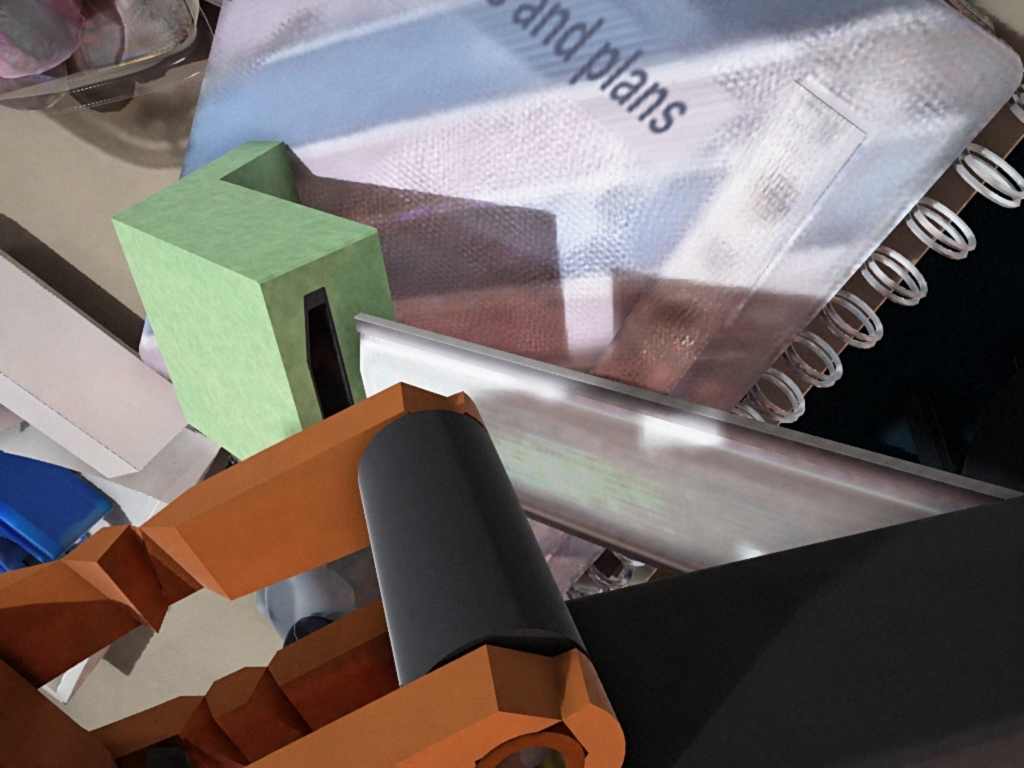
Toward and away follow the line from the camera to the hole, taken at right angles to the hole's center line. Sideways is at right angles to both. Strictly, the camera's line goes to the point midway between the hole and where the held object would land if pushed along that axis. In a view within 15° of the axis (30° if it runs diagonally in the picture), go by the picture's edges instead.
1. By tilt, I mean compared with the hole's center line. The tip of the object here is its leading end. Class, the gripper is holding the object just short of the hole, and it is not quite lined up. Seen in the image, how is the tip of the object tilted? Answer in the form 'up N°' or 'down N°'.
down 6°
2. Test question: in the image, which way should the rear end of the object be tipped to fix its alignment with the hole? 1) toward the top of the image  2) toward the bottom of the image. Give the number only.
2
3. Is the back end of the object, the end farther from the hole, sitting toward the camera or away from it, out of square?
Away from it
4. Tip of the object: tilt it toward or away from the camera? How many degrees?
Away, 6°
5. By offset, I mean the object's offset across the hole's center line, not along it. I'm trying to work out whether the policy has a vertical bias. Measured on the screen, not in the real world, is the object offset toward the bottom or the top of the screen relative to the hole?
Top
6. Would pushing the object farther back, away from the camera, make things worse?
No
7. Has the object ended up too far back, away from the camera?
No
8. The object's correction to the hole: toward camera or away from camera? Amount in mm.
Away from camera, 3.0 mm.
